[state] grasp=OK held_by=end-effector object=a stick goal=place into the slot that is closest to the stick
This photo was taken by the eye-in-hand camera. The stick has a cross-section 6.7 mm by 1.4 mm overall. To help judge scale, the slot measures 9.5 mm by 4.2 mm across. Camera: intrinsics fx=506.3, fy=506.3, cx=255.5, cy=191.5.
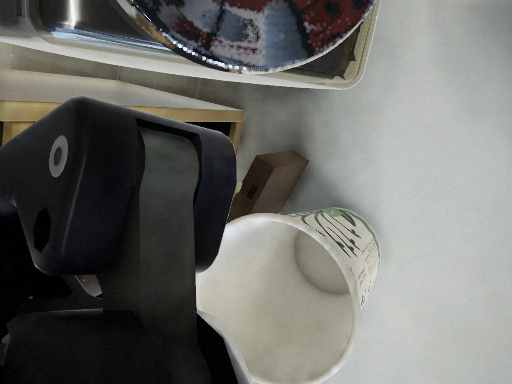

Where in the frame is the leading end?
(240, 186)
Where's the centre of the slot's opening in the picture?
(252, 191)
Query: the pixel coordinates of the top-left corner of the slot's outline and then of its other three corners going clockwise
(253, 183), (258, 186), (251, 200), (246, 196)
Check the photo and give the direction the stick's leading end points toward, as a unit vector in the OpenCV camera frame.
[0.44, -0.12, 0.89]
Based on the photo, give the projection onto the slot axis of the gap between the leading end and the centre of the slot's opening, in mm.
16.7
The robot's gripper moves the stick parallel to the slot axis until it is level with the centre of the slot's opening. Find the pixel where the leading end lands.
(253, 183)
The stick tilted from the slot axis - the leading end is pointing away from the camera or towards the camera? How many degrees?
Hard to tell from this view: somewhere between 10 degrees towards and 36 degrees away. I'd look again from closer, or from another side.
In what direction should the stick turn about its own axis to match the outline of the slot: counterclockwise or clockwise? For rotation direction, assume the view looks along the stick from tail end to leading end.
Clockwise
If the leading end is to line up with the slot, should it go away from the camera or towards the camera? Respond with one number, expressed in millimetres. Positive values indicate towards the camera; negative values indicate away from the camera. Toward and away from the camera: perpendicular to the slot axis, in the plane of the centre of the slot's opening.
-2.1
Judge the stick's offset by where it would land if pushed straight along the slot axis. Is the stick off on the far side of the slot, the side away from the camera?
No
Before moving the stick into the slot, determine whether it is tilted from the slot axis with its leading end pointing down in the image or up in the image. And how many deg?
Hard to tell from this view: somewhere between 25 degrees up and 21 degrees down. A closer look or another angle would help.
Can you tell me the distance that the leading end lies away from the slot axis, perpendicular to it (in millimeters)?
5.2
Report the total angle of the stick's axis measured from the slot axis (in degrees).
0
